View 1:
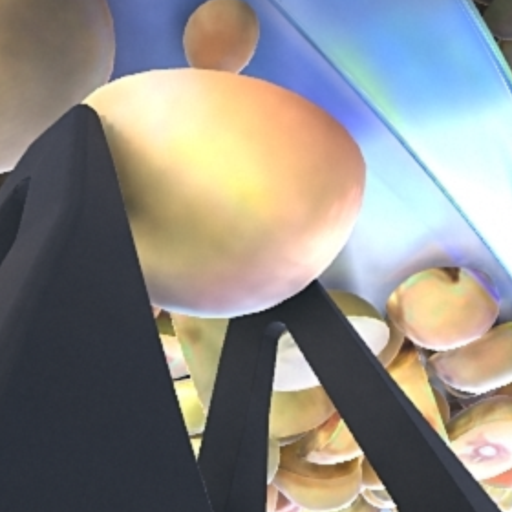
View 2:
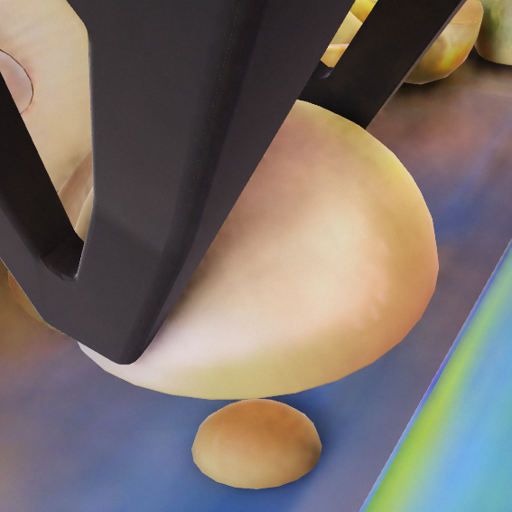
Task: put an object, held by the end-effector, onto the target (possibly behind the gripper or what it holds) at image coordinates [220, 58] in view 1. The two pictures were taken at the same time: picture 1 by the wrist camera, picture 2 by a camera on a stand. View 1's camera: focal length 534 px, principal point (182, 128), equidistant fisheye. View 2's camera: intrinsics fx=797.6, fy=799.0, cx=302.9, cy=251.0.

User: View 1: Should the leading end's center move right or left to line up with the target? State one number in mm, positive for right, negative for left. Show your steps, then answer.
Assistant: Leading end at (212, 175), target at (220, 58)
Gap along the axis ≈ 34.1 mm
Pushed straight on, it lands at (218, 58)
Its miss has a component of 1.1 px left
Scale that way ≈ 4.36 px/mm
Offset = 1.1 / 4.36 = 0.3 mm
Answer: 0.3
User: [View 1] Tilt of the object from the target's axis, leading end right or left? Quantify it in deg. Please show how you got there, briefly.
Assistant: Leading end at (212, 175)
20 mm back along its center line: (195, 274)
If it were straight, that would be at (205, 270)
The difference has a component of 10.1 px left
At about 6.1 px/mm, that's 10.1 / 6.1 = 1.7 mm
Its back end leans asin(1.7 / 20) = 5° that way, so its leading end points right
Answer: 5° right
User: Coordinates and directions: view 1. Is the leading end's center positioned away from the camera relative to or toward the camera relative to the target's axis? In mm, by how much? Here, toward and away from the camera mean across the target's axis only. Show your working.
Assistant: View 1: leading end at (212, 175), target at (220, 58)
View 2: leading end at (253, 269), target at (257, 417)
Let g be the gap along the axis, d the offset away from view 1's camera, and s the offset to the right in view 1
s ≈ -0.2 mm
In view 1 it looks 21.4 mm out along the axis: 0.63 g + 0.78 d = 21.4
In view 2 it looks -0.1 mm across the axis (right is positive): -0.97 d + 0.22 s = -0.1
Solving: g = 33.9 mm, d = 0.1 mm
Answer: 0.1 mm away
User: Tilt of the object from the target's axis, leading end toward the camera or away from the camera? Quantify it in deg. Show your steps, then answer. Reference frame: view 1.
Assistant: If it were straight, the object would be seen about 51° from end-on
It's seen about 57° from end-on
Its back end leans 57 - 51 = 6° away from the camera, so its leading end points toward the camera
Answer: 6° toward
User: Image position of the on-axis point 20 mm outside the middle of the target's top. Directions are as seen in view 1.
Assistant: (216, 120)
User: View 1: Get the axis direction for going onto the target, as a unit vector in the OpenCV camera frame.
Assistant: [0.08, -0.72, 0.69]
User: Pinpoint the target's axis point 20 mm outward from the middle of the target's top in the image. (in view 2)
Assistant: (255, 336)
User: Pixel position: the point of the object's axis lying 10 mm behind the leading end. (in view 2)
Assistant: (244, 213)
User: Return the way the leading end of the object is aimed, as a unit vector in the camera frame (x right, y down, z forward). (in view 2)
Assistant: [0.10, 0.81, 0.57]
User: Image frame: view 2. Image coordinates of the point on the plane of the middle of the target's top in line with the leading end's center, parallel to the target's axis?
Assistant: (256, 416)
